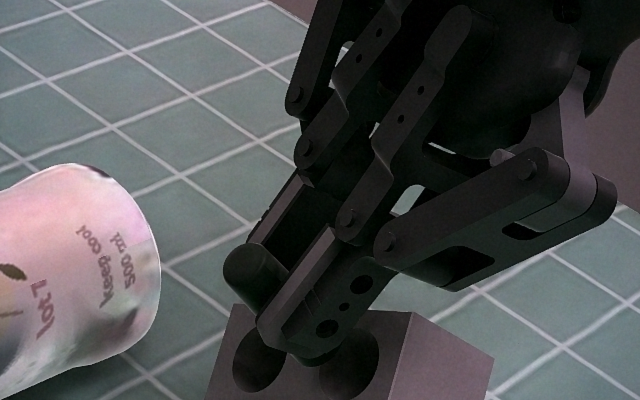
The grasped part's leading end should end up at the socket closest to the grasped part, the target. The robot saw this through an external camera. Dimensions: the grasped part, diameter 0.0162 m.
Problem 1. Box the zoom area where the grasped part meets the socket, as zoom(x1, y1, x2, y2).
zoom(130, 110, 420, 400)
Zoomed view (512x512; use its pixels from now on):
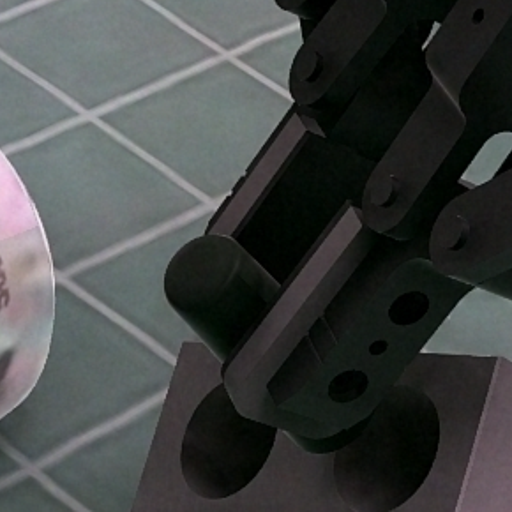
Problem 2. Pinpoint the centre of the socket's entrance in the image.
(386, 449)
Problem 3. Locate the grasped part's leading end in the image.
(333, 410)
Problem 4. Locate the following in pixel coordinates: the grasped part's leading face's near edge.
(365, 428)
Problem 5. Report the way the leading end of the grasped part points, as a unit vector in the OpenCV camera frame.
[0.48, 0.56, 0.67]
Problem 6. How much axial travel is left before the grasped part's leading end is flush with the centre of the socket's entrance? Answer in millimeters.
6.0 mm
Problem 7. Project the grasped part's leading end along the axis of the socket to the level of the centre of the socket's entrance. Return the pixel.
(357, 422)
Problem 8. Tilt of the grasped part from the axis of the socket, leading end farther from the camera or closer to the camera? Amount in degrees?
4 deg farther
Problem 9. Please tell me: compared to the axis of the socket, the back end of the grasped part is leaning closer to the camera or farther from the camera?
Closer
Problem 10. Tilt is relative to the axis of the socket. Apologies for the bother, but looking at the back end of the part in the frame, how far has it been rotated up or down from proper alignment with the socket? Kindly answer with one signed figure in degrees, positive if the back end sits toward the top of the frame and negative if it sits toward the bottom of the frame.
+13°
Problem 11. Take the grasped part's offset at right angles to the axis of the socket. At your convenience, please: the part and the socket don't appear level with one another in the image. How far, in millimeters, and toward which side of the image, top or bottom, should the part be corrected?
Toward the bottom, 1.6 mm
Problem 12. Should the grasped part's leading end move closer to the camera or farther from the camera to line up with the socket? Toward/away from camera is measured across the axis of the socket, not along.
Closer
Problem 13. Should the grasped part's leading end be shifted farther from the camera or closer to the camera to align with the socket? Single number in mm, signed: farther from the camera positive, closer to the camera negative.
-8.9
